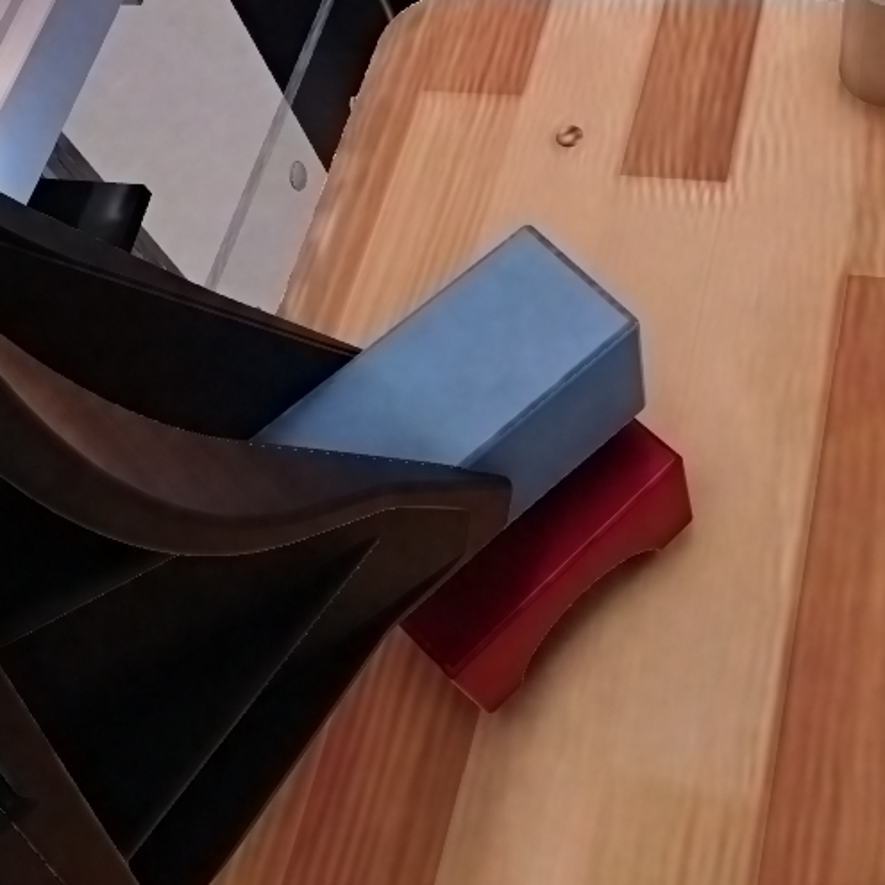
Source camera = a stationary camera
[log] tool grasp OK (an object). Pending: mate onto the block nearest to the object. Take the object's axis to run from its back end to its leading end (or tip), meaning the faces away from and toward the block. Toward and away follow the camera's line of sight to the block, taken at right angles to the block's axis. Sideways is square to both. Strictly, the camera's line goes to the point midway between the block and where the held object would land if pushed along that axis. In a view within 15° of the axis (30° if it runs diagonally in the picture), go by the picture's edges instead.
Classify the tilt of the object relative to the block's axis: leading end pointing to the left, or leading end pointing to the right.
Left
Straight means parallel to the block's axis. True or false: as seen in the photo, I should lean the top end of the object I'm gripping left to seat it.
True
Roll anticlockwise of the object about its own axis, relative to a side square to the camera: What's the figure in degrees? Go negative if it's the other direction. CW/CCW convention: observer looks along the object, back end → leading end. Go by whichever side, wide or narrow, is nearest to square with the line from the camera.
17
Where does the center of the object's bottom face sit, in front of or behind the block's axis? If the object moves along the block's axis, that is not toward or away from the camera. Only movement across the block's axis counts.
Behind
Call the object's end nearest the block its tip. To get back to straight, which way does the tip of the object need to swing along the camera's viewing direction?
Toward the camera
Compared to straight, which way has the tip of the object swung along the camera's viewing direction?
Away from the camera
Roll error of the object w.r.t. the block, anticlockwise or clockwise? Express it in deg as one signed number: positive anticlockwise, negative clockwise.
-2
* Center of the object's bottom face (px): (476, 462)
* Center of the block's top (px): (518, 515)
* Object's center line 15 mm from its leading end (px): (457, 423)
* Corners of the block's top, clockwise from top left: (350, 575), (580, 368), (686, 456), (449, 681)
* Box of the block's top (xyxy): [350, 368, 686, 681]
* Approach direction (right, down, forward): [0.13, 0.38, 0.91]
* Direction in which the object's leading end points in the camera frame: [0.07, 0.36, 0.93]
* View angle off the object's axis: 28°
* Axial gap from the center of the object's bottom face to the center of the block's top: 13 mm
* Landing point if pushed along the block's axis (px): (493, 493)
